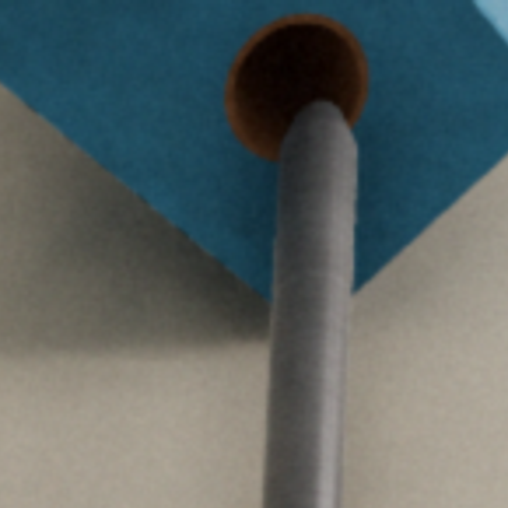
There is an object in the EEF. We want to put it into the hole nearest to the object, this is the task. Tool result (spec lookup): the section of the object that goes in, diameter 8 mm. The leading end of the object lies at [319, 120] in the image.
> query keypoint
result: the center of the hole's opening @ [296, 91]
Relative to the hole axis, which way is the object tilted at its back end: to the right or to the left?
left
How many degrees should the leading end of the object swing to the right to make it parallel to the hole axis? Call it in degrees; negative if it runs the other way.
-10
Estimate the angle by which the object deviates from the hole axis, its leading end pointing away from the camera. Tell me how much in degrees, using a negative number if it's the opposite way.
-6
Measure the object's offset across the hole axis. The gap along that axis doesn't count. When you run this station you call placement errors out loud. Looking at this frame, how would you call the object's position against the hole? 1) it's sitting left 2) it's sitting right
2
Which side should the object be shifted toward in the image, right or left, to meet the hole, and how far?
Left, 2 mm
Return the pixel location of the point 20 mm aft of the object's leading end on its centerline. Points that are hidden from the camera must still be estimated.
[312, 287]
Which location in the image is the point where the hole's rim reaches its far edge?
[307, 152]
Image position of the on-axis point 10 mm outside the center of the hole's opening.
[308, 159]
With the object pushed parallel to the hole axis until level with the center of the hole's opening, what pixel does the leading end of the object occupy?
[314, 90]
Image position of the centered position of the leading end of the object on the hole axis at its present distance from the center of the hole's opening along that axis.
[301, 121]
